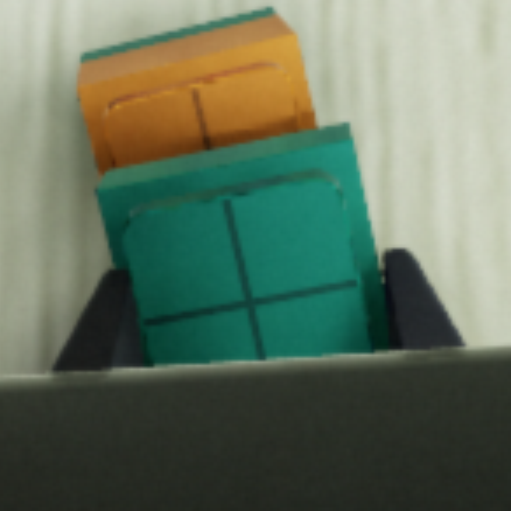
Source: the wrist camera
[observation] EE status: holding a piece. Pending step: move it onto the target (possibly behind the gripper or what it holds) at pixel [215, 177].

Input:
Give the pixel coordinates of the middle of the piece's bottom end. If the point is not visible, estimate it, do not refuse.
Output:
[252, 264]
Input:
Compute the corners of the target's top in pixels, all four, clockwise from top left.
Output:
[97, 108], [288, 60], [330, 243], [144, 290]
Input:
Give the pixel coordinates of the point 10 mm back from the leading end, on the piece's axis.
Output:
[250, 290]
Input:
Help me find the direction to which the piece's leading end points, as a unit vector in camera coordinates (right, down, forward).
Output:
[0.06, -0.18, 0.98]
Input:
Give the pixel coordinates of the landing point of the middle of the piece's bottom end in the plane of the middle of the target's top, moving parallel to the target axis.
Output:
[240, 229]
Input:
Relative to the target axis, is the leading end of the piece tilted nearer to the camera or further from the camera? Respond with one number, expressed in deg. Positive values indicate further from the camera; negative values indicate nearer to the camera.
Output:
3
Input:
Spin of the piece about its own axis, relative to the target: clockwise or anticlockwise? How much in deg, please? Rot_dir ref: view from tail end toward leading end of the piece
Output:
clockwise, 1°
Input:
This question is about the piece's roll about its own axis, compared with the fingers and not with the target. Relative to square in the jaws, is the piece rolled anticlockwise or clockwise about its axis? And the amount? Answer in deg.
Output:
anticlockwise, 7°
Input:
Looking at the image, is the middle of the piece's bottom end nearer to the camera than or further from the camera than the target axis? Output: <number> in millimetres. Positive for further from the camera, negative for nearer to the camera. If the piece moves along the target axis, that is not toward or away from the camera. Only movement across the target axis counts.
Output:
8
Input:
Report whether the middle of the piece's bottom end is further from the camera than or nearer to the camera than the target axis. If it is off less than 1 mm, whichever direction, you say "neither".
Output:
further
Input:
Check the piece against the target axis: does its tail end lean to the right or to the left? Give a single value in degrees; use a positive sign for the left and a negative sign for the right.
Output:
7
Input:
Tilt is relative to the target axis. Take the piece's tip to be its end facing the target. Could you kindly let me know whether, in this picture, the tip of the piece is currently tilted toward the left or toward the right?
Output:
The tip is tilted toward the right.
